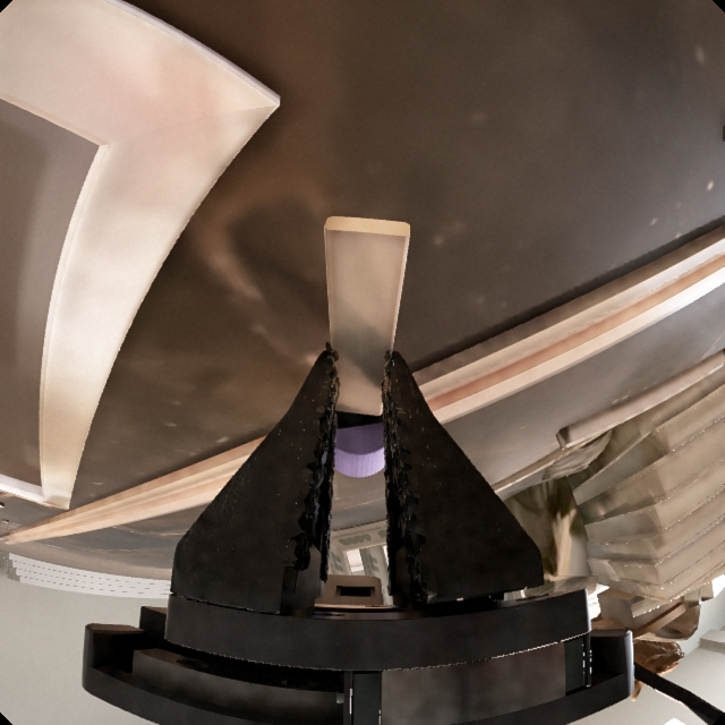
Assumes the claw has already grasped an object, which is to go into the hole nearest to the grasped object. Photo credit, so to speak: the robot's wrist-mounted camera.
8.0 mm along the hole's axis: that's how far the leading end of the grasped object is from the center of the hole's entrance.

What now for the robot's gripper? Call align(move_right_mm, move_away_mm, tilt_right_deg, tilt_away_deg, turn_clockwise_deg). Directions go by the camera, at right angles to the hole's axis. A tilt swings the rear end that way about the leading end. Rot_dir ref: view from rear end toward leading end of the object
align(0.4, -0.3, 0, 0, -17)
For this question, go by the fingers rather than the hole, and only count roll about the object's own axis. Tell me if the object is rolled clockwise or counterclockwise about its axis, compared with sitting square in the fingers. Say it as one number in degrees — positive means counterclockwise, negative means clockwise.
-6
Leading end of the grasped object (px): (359, 407)
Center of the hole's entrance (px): (359, 416)
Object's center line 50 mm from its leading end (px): (363, 321)
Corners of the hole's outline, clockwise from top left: (333, 411), (381, 404), (385, 421), (336, 428)
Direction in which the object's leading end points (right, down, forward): [-0.03, 0.58, 0.82]
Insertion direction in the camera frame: [-0.03, 0.58, 0.81]
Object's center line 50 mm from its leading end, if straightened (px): (362, 320)
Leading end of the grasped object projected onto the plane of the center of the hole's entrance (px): (358, 416)
